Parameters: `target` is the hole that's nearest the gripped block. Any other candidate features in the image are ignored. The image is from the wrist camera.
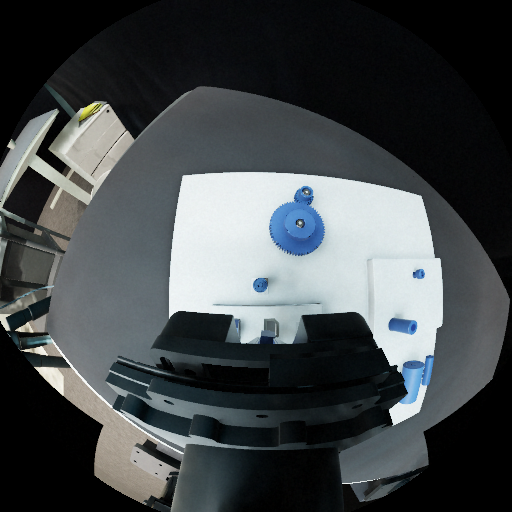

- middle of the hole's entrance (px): (271, 329)
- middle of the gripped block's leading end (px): (266, 338)
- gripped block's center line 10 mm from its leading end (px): (266, 341)
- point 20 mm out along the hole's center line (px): (273, 334)
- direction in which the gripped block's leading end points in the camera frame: [0.06, 0.12, 0.99]
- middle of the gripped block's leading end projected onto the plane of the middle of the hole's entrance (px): (265, 335)
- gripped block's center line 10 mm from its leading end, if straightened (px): (267, 341)

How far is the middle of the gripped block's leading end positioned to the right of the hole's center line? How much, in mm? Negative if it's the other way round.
-5.6

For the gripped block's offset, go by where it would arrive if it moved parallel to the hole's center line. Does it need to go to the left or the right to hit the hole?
right

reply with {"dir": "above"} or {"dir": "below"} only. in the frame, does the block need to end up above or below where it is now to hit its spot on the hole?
{"dir": "above"}
